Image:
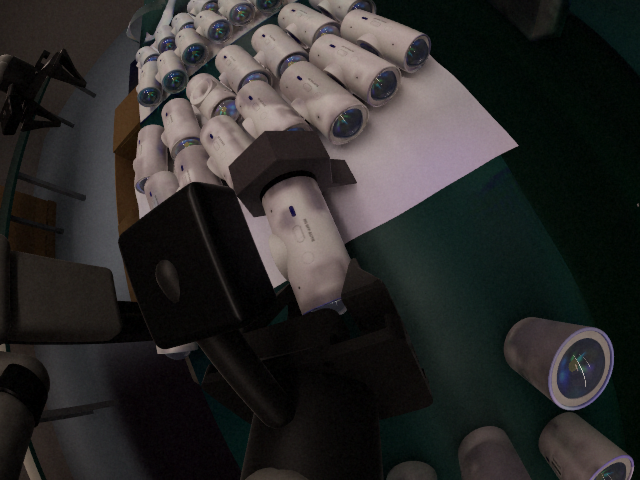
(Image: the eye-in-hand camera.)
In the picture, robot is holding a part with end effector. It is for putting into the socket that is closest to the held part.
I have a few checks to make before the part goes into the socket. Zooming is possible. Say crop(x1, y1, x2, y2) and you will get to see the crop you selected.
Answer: crop(180, 140, 380, 340)
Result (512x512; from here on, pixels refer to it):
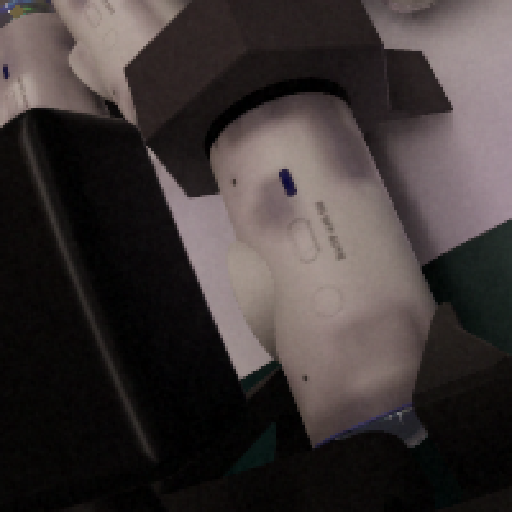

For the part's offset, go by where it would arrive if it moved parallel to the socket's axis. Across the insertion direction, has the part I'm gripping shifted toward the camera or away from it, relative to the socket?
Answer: It has shifted away from the camera.

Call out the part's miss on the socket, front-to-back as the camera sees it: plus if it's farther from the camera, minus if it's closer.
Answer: +4.2 mm

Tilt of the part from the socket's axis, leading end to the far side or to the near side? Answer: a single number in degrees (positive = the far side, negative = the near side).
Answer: -1

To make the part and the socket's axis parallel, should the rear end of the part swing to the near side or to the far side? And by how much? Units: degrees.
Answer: 1 deg to the near side
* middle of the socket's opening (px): (277, 127)
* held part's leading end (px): (280, 135)
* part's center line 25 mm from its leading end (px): (306, 202)
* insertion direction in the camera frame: [-0.37, -0.87, 0.32]
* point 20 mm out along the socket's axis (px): (299, 179)
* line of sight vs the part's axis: 62 deg
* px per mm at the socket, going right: 3.2
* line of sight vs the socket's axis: 60 deg

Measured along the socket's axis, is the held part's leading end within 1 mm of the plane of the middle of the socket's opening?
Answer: yes
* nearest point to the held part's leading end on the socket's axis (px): (278, 129)
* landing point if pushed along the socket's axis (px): (279, 133)
